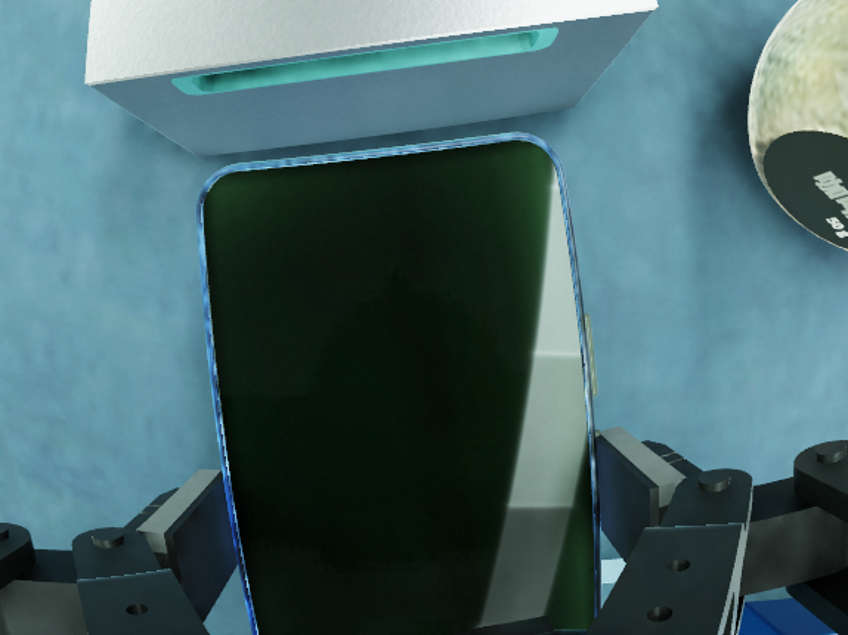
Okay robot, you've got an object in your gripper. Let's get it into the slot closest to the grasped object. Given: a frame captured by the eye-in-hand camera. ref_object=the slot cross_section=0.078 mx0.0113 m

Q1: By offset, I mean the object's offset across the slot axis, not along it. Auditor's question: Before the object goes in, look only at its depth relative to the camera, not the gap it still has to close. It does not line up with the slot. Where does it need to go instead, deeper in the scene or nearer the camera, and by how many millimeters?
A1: Deeper in the scene, 2.0 mm
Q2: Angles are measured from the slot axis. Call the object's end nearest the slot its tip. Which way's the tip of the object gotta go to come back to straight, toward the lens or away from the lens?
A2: Away
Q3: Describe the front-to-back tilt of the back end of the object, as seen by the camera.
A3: Leaning away from the camera
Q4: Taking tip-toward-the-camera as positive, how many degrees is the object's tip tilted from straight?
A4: 2 degrees
